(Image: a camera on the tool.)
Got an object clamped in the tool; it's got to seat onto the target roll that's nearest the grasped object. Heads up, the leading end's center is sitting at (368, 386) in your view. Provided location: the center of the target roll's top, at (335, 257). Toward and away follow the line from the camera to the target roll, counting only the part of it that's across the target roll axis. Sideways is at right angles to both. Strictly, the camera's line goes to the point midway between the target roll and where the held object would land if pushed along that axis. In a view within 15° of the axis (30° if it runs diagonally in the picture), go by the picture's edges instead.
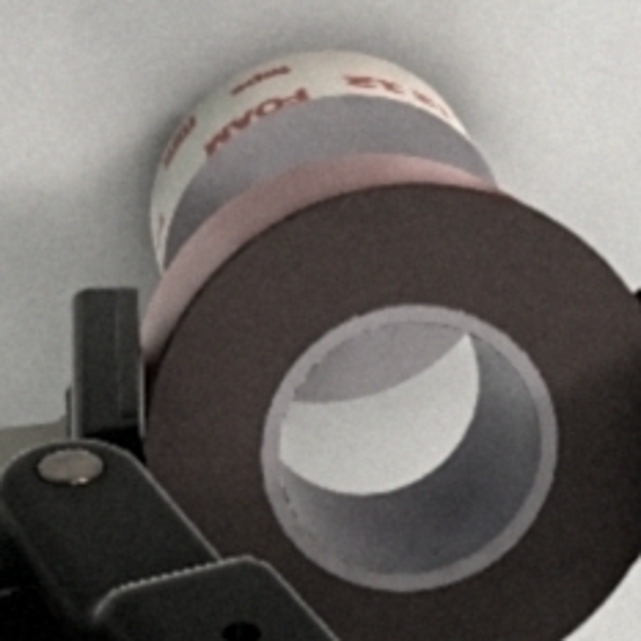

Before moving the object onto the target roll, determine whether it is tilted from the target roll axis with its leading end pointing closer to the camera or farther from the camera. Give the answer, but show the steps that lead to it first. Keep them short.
If it were straight, the object would be seen about 35° from end-on
It's seen about 17° from end-on
Its back end leans 35 - 17 = 18° closer to the camera, so its leading end points farther from the camera
Final answer: farther
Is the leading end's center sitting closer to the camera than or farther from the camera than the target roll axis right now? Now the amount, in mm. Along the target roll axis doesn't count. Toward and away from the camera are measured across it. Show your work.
Leading end at (368, 386), target roll at (335, 257)
Gap along the axis ≈ 34.6 mm
Pushed straight on, it lands at (310, 247)
Its miss has a component of 18.1 px closer to the camera
Scale that way ≈ 6.58 px/mm
Offset = 18.1 / 6.58 = 2.8 mm
Final answer: closer, 2.8 mm
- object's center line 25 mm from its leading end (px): (411, 450)
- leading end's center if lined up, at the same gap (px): (396, 396)
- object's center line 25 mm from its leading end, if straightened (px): (422, 518)
